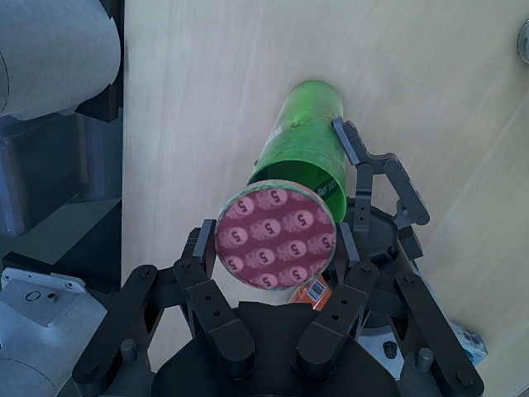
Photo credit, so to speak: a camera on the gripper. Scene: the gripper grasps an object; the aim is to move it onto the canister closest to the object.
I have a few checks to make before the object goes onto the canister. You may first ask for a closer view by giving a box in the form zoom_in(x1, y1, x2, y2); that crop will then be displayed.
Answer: zoom_in(170, 110, 380, 320)
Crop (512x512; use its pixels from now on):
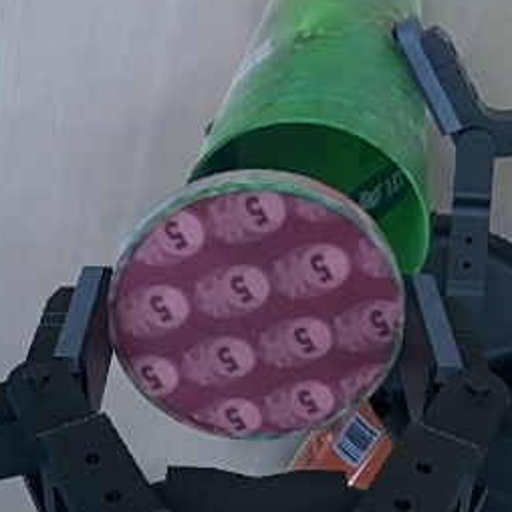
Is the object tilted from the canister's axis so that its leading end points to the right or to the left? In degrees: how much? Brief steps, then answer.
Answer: Leading end at [255, 304]
10 mm back along its center line: [256, 325]
If it were straight, that would be at [248, 329]
The difference has a component of 6.1 px to the right
At about 4.28 px/mm, that's 6.1 / 4.28 = 1.4 mm
Its back end leans asin(1.4 / 10) = 8° that way, so its leading end points to the left
So: 8° left
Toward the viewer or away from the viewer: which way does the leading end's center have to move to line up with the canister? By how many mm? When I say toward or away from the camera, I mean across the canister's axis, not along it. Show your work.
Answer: Leading end at [255, 304], canister at [301, 232]
Gap along the axis ≈ 25.6 mm
Pushed straight on, it lands at [270, 247]
Its miss has a component of 21.5 px away from the viewer
Scale that way ≈ 3.13 px/mm
Offset = 21.5 / 3.13 = 6.9 mm
So: 6.9 mm toward
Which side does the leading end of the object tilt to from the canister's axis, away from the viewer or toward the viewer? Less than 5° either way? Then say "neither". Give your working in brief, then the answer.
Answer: Leading end at [255, 304]
10 mm back along its center line: [256, 325]
If it were straight, that would be at [248, 329]
The difference has a component of 4.7 px toward the viewer
At about 3.33 px/mm, that's 4.7 / 3.33 = 1.4 mm
Its back end leans asin(1.4 / 10) = 8° that way, so its leading end points away from the viewer
So: Away
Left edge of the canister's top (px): [179, 203]
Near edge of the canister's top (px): [330, 120]
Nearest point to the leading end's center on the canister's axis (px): [289, 288]
